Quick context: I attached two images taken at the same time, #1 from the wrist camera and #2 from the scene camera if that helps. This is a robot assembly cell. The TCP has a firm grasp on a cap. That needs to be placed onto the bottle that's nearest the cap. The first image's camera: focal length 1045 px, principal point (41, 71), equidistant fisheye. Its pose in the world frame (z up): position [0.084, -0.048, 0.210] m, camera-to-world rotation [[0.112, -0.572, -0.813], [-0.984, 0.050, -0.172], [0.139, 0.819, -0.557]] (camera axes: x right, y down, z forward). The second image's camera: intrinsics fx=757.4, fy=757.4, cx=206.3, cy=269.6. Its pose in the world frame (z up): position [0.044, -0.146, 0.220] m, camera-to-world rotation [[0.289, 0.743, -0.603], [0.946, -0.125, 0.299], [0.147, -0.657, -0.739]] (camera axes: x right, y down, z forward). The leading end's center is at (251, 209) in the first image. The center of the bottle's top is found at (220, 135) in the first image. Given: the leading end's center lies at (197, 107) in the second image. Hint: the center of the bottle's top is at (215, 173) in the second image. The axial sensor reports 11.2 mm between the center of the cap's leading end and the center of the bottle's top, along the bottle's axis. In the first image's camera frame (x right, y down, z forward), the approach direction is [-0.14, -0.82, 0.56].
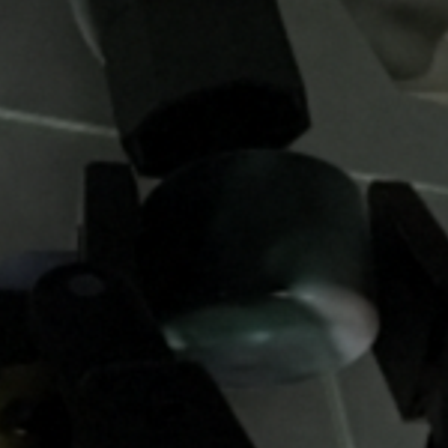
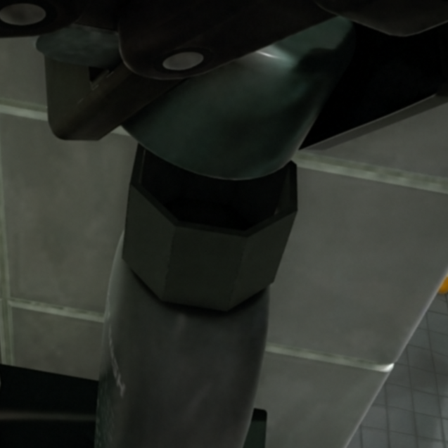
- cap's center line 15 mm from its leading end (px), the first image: (256, 296)
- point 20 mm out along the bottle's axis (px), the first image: (250, 251)
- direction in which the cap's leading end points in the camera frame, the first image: [0.05, -0.78, 0.62]
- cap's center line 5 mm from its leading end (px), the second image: (208, 84)
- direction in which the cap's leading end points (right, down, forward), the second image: [-0.35, 0.63, 0.70]
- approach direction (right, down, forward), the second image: [-0.15, 0.66, 0.74]
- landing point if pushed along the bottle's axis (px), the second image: (189, 158)
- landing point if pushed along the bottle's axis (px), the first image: (235, 148)
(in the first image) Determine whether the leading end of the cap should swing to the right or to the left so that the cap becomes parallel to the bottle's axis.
left
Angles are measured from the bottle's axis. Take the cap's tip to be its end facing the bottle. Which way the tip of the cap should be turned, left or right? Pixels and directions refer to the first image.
It should be turned to the left.
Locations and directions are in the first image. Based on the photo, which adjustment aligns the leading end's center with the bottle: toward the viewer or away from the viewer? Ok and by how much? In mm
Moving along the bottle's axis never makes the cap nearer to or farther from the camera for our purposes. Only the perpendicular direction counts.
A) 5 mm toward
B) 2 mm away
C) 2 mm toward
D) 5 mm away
A
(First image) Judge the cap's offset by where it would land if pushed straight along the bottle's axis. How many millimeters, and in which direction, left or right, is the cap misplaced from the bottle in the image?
2 mm, right
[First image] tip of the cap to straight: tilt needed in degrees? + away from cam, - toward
-7.4°
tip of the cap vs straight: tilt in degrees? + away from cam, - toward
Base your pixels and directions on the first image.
+7.4°
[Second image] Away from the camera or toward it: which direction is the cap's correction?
Toward the camera.
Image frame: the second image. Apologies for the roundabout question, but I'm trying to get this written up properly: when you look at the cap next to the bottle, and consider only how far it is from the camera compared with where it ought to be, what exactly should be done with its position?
Move it closer to the camera
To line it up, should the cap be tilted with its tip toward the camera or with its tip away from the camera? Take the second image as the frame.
Tilt it 1.7° with its tip away from the camera.
